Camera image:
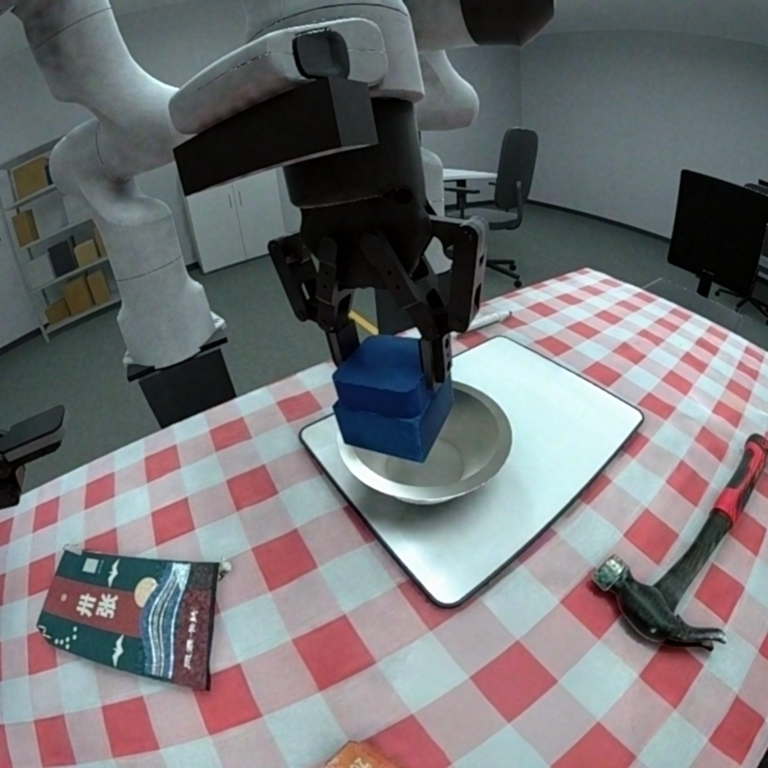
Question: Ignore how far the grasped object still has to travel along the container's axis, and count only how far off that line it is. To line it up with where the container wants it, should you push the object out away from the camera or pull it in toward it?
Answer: Push out

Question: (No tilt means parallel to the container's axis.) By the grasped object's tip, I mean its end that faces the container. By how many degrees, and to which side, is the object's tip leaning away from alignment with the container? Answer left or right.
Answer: 6 degrees, right

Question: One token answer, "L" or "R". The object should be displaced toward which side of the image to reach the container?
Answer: R

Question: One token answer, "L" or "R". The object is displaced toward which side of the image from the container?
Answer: L
